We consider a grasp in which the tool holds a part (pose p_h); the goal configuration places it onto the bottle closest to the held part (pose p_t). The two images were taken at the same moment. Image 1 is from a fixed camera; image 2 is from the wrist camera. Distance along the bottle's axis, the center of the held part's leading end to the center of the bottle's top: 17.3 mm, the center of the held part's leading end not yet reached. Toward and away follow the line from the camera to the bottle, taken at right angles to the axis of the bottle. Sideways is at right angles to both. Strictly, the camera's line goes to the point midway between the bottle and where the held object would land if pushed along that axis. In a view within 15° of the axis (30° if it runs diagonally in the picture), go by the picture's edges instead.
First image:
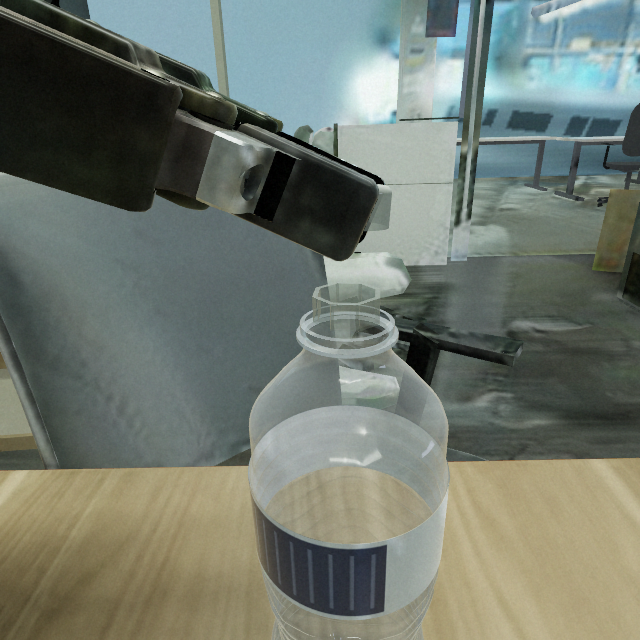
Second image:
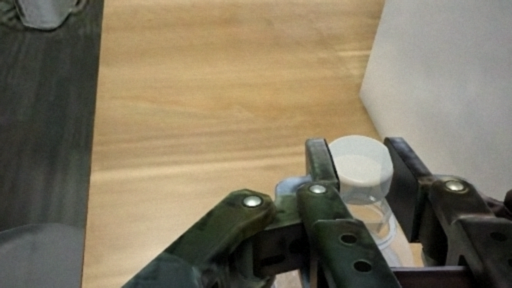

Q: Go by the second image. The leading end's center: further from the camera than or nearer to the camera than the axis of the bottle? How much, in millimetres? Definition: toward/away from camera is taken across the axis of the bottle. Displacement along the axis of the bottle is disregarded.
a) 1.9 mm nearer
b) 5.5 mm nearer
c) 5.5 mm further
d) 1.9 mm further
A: b

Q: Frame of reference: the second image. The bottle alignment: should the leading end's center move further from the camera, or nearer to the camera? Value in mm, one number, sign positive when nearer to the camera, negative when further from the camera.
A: -5.5

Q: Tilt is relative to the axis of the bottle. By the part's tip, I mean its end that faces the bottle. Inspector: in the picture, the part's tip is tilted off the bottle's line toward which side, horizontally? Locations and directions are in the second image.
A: Right

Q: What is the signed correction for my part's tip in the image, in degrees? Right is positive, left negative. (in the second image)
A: -6.1°

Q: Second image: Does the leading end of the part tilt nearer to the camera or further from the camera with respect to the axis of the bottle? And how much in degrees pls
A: nearer, 1.0°

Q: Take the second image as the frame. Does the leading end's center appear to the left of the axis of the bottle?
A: yes

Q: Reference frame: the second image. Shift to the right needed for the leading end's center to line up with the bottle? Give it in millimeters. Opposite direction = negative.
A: 7.6
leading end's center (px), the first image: (344, 224)
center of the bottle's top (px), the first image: (346, 292)
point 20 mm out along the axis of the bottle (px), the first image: (346, 221)
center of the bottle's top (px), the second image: (368, 203)
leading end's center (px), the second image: (355, 178)
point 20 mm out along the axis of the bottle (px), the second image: (380, 171)
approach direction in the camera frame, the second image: [-0.05, 0.69, 0.72]
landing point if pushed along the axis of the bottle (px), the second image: (346, 206)
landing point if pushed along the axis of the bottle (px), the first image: (344, 282)

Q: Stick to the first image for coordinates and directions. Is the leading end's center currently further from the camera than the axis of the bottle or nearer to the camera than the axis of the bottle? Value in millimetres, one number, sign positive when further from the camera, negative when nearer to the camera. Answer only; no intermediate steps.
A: 9.3

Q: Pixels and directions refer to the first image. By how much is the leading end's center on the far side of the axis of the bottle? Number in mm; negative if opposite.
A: 9.3

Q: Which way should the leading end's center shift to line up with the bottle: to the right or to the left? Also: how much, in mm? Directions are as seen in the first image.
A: right, 0.6 mm
